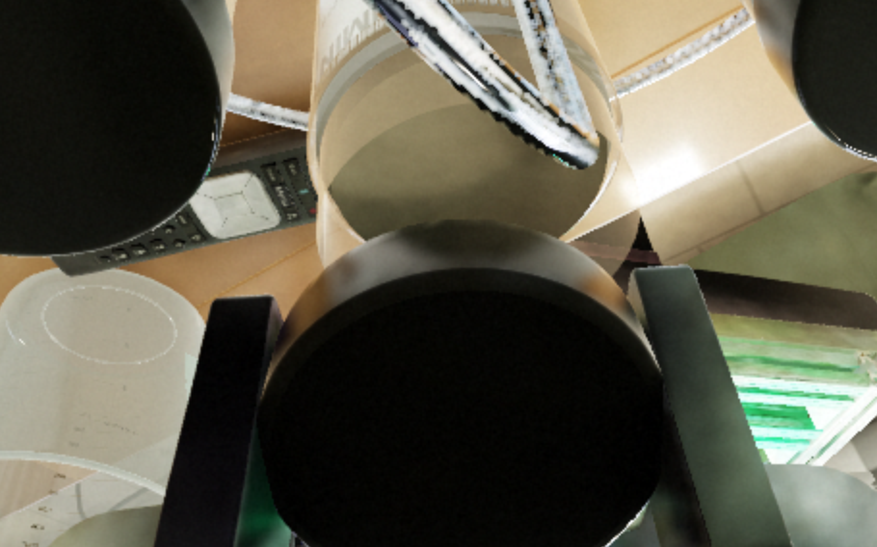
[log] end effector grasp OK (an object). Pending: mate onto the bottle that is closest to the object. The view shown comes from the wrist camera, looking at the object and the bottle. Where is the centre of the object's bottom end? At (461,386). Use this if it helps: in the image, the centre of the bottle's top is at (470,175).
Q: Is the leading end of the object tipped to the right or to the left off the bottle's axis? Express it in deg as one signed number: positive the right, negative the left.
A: 1
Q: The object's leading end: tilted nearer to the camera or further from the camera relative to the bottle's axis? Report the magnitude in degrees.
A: further, 18°
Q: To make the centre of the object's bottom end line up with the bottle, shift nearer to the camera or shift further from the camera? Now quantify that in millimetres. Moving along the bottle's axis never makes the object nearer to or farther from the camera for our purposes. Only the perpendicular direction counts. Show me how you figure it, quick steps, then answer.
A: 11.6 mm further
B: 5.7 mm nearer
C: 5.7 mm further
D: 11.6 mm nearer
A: Leading end at (461,386), bottle at (470,175)
Gap along the axis ≈ 25.1 mm
Pushed straight on, it lands at (444,241)
Its miss has a component of 61.7 px further from the camera
Scale that way ≈ 5.33 px/mm
Offset = 61.7 / 5.33 = 11.6 mm
So: D
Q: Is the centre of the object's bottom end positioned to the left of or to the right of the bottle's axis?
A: left
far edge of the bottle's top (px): (481,270)
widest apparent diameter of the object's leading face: 375 px
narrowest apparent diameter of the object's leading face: 303 px
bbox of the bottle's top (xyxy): [329, 53, 607, 270]
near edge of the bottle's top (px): (456,53)
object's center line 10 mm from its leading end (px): (465,441)
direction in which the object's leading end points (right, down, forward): [-0.06, -0.46, 0.89]
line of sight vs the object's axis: 37°
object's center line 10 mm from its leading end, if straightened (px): (469,460)
